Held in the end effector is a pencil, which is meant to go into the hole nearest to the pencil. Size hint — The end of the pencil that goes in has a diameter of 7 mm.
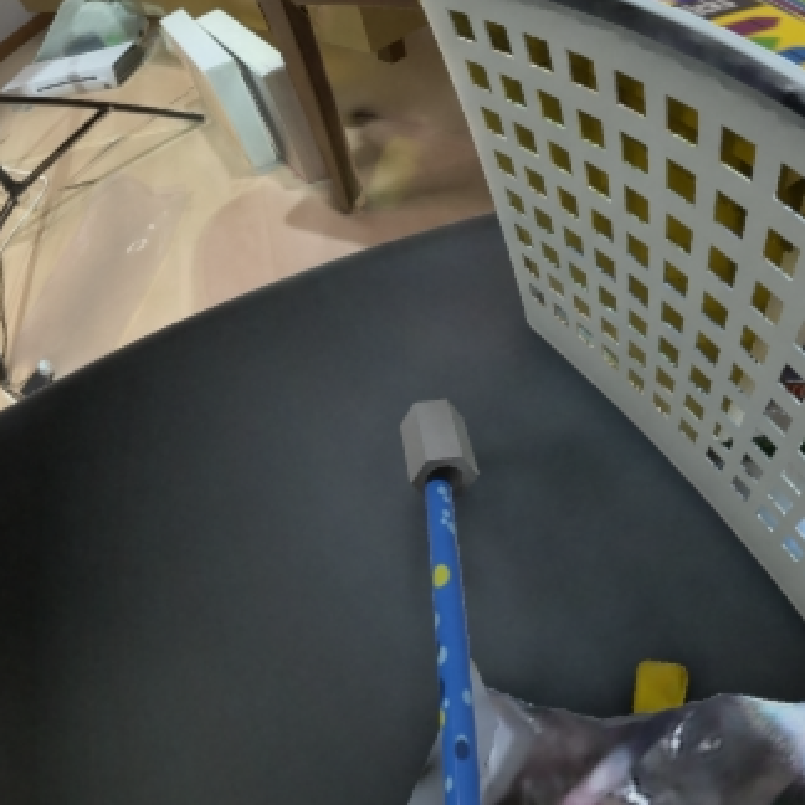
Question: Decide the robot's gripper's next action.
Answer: Tilt the pencil's tail end 4° right and 9° farther from the camera, pivoting on its leading end. Move the pencil 2.4 mm right. Then push it straight in.
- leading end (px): [438, 489]
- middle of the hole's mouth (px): [444, 479]
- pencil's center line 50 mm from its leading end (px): [451, 632]
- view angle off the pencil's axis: 39°
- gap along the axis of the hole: 2.7 mm
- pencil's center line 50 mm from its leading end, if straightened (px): [468, 648]
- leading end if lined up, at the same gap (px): [446, 486]
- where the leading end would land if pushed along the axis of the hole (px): [436, 482]
